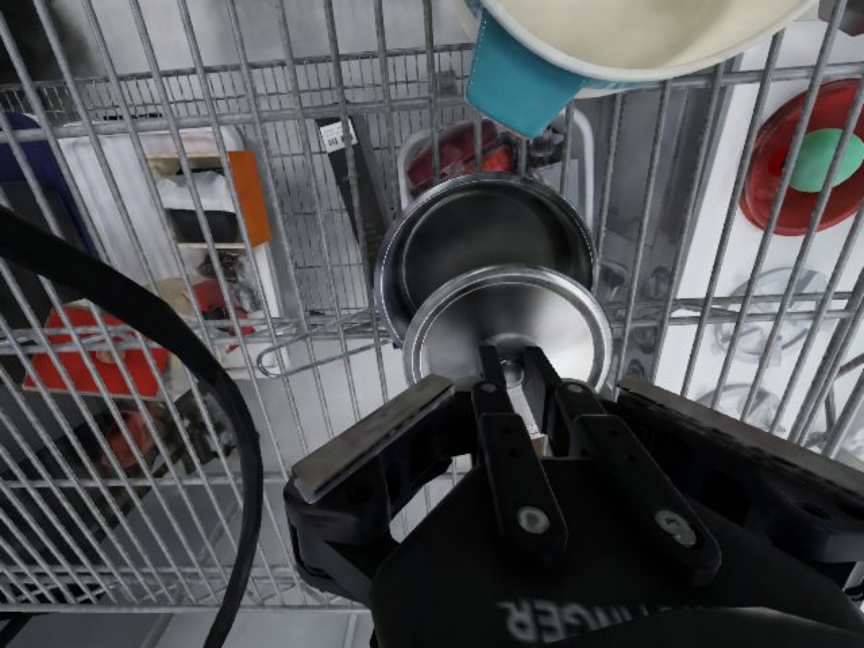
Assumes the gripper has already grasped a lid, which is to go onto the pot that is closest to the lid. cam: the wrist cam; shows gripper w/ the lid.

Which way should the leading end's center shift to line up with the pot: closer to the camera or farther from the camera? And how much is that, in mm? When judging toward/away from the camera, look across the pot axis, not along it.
37.1 mm closer
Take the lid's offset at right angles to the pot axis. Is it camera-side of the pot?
No.
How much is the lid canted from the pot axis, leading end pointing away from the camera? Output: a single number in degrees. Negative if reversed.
-1
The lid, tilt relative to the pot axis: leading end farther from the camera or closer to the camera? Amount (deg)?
1 degree closer
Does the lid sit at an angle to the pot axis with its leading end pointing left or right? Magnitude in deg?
1 degree right
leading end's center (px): (505, 363)
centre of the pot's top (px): (485, 291)
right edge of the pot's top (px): (600, 257)
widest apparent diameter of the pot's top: 227 px
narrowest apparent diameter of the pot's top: 211 px
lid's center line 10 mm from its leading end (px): (508, 374)
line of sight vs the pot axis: 20 degrees
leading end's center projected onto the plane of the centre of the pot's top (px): (504, 360)
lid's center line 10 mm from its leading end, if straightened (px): (508, 374)
